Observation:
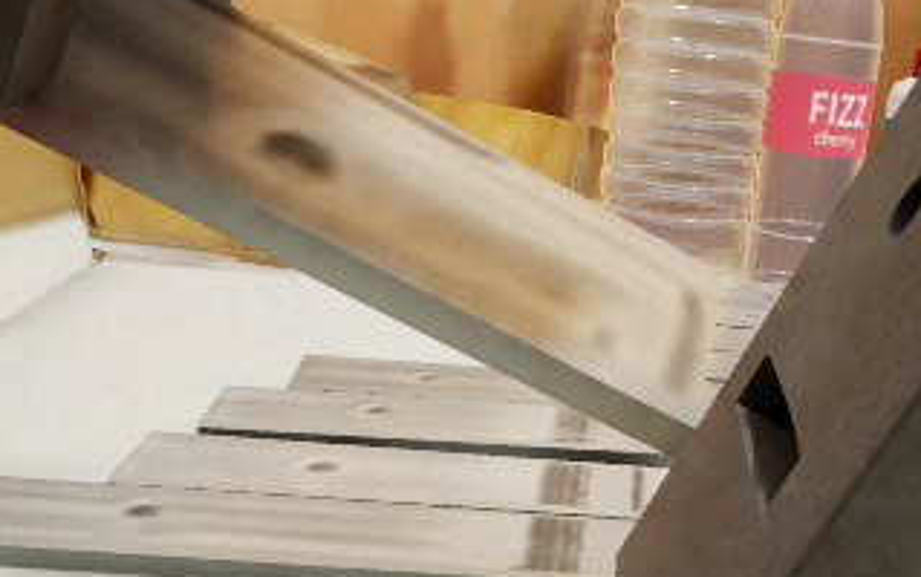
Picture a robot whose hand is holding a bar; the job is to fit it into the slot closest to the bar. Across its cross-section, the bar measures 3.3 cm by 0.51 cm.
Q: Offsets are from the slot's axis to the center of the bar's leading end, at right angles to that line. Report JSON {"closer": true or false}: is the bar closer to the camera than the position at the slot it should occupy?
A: {"closer": false}
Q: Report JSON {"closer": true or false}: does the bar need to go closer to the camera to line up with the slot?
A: {"closer": true}
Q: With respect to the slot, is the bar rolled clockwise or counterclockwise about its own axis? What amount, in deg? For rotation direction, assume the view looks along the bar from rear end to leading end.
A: clockwise, 18°
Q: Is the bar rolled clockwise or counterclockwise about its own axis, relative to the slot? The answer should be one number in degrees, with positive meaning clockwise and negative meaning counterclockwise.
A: 18
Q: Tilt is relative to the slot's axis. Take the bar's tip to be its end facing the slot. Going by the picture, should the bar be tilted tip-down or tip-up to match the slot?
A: tip-down
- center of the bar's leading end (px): [701, 356]
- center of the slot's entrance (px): [765, 424]
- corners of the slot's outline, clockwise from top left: [769, 350], [804, 452], [760, 517], [735, 402]
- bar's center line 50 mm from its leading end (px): [291, 142]
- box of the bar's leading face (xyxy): [675, 269, 723, 459]
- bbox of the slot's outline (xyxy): [735, 350, 804, 517]
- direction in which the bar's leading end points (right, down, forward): [0.87, 0.43, 0.23]
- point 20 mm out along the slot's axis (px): [613, 339]
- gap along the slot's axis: 0.0096 m
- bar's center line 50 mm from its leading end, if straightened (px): [300, 129]
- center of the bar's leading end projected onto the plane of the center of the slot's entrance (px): [771, 396]
